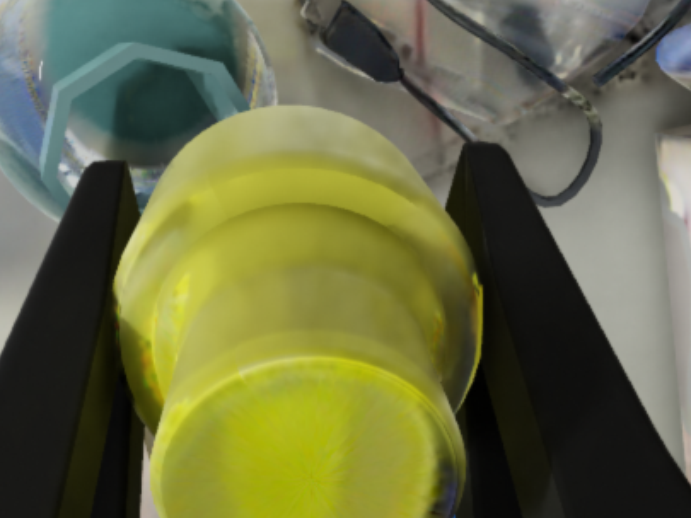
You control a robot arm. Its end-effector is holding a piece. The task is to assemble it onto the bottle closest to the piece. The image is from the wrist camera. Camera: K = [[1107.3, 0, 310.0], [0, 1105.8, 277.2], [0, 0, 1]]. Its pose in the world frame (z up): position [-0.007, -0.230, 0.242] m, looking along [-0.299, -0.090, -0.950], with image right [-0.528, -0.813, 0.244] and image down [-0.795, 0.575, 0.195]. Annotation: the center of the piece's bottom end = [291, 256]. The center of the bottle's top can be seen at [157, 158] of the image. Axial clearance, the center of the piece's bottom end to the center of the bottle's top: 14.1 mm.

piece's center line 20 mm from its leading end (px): [296, 321]
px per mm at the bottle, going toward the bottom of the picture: 9.7
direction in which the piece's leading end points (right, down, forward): [-0.04, -0.27, 0.96]
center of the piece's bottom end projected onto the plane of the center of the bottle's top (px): [261, 232]
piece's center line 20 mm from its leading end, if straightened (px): [350, 301]
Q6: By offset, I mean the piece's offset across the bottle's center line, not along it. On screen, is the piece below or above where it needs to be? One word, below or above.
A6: below
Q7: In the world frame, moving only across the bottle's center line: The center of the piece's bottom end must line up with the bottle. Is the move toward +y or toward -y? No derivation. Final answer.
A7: +y
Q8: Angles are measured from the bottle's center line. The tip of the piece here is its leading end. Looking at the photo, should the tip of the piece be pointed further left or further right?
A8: It should be pointed further left.
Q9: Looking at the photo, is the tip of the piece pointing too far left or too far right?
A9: It's pointing too far right.
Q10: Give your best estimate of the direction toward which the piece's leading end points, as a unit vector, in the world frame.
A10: [-0.05, -0.22, -0.98]
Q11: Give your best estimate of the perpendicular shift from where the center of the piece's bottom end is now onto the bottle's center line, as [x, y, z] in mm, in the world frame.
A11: [12.8, 4.7, 0.0]
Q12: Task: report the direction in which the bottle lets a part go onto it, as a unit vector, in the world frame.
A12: [0.00, 0.00, -1.00]
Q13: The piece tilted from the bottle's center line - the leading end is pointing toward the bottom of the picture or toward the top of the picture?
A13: up
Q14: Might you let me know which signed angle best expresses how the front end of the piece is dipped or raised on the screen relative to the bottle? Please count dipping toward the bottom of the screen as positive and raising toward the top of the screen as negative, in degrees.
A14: -4°
